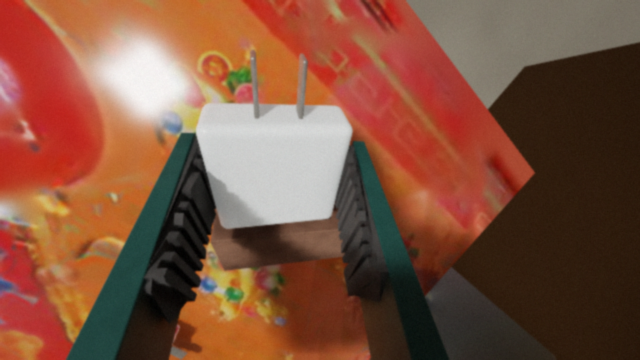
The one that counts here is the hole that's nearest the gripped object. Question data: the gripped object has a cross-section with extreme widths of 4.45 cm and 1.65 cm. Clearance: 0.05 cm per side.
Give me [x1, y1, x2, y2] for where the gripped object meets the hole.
[60, 10, 370, 320]
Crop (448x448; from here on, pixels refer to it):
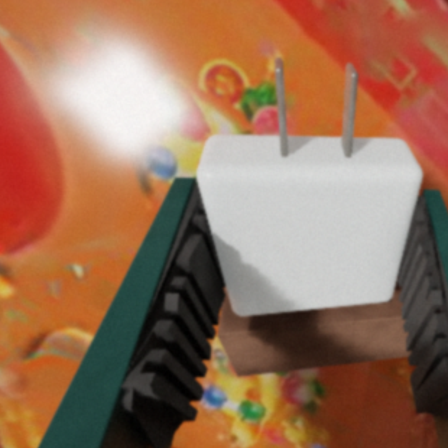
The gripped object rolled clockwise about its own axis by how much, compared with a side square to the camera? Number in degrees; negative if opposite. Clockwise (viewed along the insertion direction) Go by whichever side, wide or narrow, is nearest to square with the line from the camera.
-5
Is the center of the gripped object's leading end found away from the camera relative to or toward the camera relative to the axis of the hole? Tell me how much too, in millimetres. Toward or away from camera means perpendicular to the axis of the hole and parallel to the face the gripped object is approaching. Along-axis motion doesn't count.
toward, 8.2 mm
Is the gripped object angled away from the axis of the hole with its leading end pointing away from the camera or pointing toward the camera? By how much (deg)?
toward, 5°
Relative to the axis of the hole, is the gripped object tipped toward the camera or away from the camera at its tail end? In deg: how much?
away, 5°
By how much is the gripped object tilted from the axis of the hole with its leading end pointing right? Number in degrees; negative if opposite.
-1
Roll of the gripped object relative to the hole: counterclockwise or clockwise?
counterclockwise
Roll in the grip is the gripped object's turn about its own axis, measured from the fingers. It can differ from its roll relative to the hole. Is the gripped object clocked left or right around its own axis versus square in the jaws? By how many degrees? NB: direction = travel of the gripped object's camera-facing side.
right, 6°
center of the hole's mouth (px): [324, 285]
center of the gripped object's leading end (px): [315, 290]
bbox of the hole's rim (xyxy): [251, 261, 395, 313]
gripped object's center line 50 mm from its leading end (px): [316, 129]
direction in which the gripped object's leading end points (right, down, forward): [-0.12, 0.73, 0.67]
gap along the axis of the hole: 8.9 mm
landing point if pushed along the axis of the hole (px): [315, 306]
